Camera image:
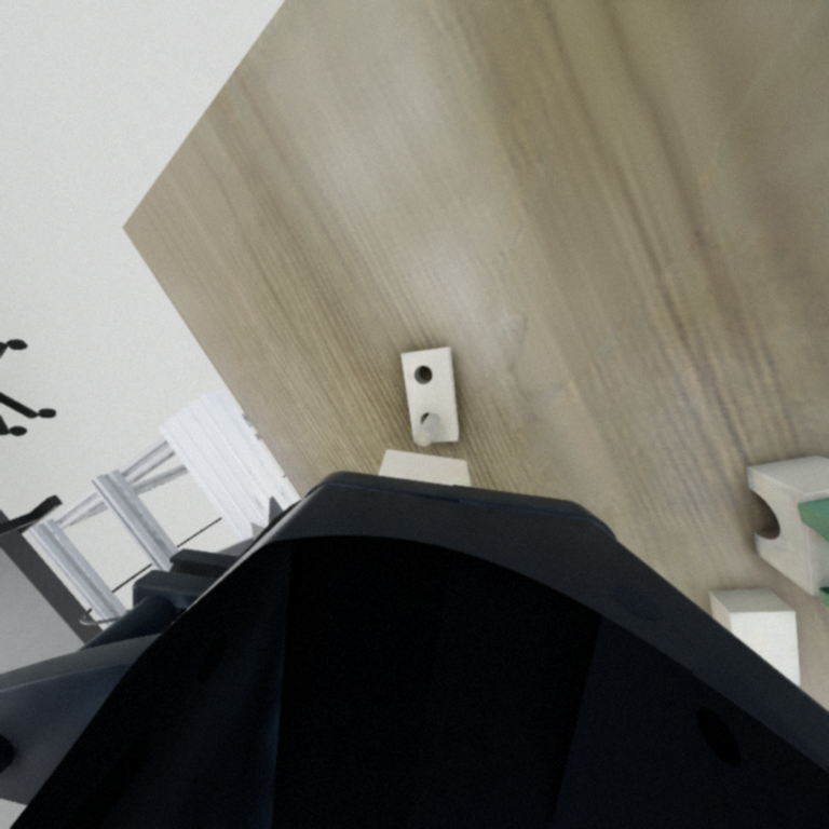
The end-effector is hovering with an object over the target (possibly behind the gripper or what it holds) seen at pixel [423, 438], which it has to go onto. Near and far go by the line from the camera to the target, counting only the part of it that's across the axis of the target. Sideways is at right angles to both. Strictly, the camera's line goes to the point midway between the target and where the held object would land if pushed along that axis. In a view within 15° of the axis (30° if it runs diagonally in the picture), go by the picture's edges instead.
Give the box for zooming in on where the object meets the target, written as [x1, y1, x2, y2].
[350, 390, 490, 530]
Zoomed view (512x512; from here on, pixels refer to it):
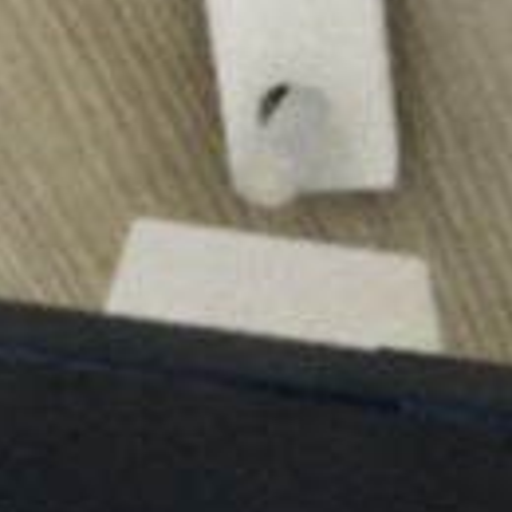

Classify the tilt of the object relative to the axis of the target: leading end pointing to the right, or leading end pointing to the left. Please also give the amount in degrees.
Left, 11°

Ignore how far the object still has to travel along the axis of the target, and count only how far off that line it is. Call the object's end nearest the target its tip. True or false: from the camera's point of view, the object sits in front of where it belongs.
False

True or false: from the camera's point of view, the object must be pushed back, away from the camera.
False
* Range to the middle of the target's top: 13.4 cm

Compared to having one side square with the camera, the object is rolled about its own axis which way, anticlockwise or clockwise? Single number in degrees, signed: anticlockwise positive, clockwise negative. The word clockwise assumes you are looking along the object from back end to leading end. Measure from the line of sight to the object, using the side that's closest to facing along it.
-4
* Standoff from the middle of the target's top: 36 mm
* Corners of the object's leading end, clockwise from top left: (131, 213), (431, 253), (379, 469), (114, 432)
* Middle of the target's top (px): (267, 179)
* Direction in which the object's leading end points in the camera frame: [0.07, -0.41, 0.91]
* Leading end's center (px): (262, 348)
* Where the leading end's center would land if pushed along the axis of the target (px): (313, 215)
